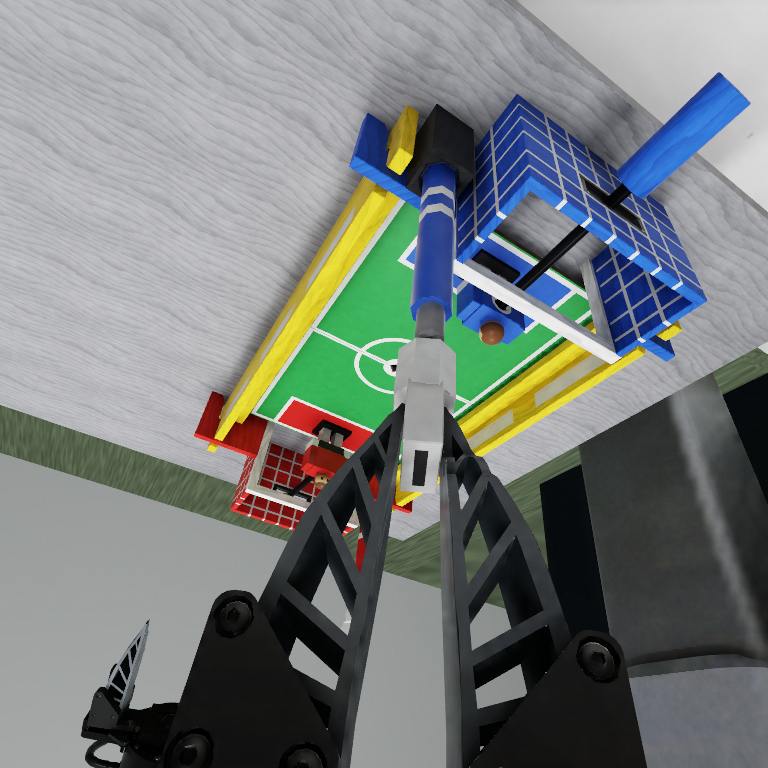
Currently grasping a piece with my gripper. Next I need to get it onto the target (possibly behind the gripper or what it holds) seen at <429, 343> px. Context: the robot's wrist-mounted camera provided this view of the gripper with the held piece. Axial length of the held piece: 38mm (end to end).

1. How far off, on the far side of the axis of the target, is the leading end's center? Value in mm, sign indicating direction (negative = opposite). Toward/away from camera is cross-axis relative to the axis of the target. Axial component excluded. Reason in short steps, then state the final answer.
Leading end at [426, 359], target at [429, 343]
Gap along the axis ≈ 2.4 mm
Pushed straight on, it lands at [426, 353]
Its miss has a component of 9.7 px away from the camera
Scale that way ≈ 2.44 px/mm
Offset = 9.7 / 2.44 = 4.0 mm
Final answer: +4.0
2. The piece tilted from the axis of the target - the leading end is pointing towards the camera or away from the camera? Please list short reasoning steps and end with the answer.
If it were straight, the piece would be seen about 47° from end-on
It's seen about 42° from end-on
Its back end leans 47 - 42 = 5° towards the camera, so its leading end points away from the camera
Final answer: away
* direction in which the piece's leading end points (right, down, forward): [0.10, -0.70, 0.70]
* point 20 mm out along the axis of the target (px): [425, 399]
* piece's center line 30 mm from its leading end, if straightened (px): [420, 448]
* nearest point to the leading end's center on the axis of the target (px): [428, 349]
